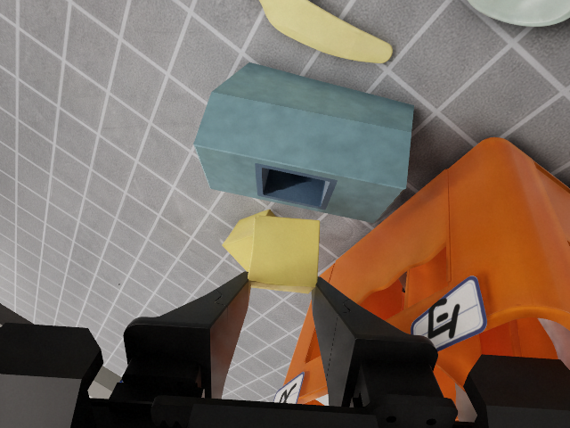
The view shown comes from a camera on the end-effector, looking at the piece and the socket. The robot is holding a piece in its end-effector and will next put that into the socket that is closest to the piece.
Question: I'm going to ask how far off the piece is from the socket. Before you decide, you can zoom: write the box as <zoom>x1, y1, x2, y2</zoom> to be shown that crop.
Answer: <zoom>230, 130, 410, 310</zoom>
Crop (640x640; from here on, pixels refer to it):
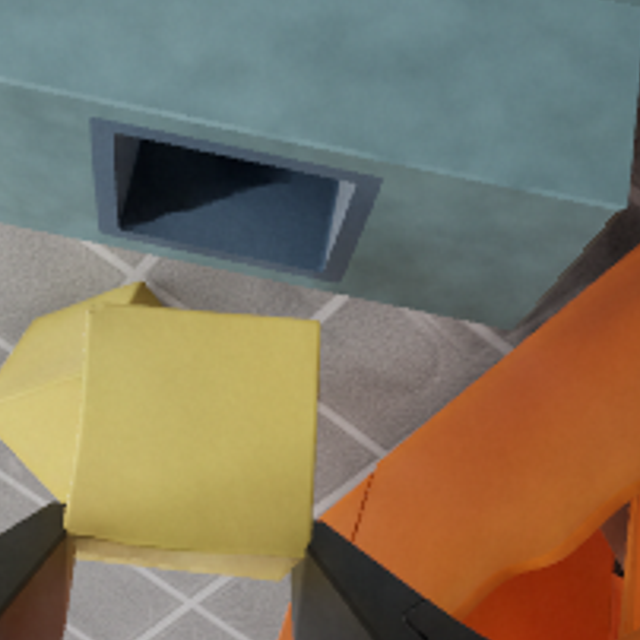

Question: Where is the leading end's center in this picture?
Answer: [197, 344]

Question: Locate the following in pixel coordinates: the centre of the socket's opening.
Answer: [226, 208]

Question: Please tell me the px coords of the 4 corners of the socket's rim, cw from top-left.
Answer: [113, 132], [357, 182], [322, 272], [116, 229]

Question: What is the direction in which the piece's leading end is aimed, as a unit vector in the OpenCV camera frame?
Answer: [0.06, -0.94, 0.35]

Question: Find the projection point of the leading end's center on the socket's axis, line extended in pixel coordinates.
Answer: [200, 325]

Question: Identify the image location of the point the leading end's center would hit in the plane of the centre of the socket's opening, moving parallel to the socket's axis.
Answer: [222, 231]

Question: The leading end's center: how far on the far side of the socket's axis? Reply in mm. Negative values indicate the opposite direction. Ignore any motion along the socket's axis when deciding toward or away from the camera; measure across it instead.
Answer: 9.5

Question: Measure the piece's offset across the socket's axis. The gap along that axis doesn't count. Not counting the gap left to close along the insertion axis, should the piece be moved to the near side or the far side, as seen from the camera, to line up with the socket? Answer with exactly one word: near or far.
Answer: near

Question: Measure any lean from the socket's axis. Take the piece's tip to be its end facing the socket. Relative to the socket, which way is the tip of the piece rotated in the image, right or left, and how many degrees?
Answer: Left, 8 degrees

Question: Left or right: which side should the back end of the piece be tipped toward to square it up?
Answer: Left

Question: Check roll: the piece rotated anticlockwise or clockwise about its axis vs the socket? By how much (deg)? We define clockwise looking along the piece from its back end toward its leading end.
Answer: Clockwise, 2°
